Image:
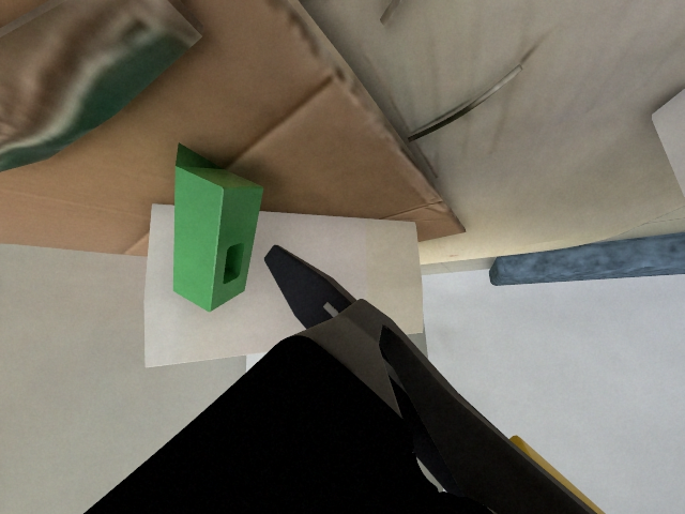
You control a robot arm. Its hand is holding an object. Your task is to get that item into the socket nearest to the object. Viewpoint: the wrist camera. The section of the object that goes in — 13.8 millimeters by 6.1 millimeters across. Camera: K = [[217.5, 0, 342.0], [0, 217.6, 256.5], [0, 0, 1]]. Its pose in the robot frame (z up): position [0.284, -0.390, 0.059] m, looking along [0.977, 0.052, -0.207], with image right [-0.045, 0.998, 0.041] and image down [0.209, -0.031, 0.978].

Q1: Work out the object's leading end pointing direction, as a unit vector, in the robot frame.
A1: [0.15, -0.68, -0.72]
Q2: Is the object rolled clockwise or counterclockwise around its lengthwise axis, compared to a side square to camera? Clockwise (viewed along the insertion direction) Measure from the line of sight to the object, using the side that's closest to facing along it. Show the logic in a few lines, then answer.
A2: Across its leading end, its midline runs from (264, 259) to (276, 243)
Square to the camera, that would run from (261, 258) to (278, 244)
So it's rolled about 24° counterclockwise
=> Counterclockwise
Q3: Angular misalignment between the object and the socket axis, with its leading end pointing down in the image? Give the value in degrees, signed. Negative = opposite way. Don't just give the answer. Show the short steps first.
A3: Leading end at (269, 251)
50 mm back along its center line: (361, 344)
If it were straight, that would be at (384, 308)
The difference has a component of 42.9 px down in the image
At about 2.89 px/mm, that's 42.9 / 2.89 = 14.8 mm
Its tail end leans asin(14.8 / 50) = 17° that way, so its leading end points up in the image
=> -17
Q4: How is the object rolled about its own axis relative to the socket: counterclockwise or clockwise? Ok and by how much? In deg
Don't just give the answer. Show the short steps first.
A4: Across its leading end, its midline runs from (264, 259) to (276, 243)
Matched to the socket, that would run from (266, 259) to (273, 243)
So it's rolled about 16° clockwise
=> Clockwise, 16°
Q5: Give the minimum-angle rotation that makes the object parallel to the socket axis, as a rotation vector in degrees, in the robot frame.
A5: [-17, -1, -3]
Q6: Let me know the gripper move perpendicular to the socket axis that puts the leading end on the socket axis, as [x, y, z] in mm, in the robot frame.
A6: [-6.4, -5.7, 8.7]
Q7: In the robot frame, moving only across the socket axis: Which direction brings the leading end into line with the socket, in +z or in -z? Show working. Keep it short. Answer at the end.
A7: Move down in the image ≈ 10.3 mm, along [0.02, -0.48, 0.88]
Move away from the camera ≈ -6.6 mm, along [0.99, 0.12, 0.04]
z: 10.3 × 0.88 + -6.6 × 0.04 = 8.8 mm
=> +z
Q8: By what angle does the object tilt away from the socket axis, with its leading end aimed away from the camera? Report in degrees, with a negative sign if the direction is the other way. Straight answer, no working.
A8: 2
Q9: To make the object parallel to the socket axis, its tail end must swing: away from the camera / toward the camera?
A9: Away
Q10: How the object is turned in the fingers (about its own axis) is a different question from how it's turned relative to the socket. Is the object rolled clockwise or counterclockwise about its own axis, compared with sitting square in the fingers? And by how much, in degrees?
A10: Clockwise, 3°
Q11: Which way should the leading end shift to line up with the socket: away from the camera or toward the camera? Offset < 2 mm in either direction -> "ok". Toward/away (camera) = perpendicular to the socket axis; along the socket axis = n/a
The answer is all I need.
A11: Toward
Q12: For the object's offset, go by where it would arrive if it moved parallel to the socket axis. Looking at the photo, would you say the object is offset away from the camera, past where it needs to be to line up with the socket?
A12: Yes
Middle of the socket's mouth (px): (233, 263)
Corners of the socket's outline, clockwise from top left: (227, 247), (245, 241), (239, 276), (222, 285)
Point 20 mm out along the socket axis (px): (279, 287)
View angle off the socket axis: 57°
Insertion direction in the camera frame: [-0.89, -0.42, 0.17]
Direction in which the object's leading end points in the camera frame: [-0.72, -0.65, 0.26]
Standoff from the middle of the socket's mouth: 6.6 mm
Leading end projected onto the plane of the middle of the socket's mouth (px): (256, 244)
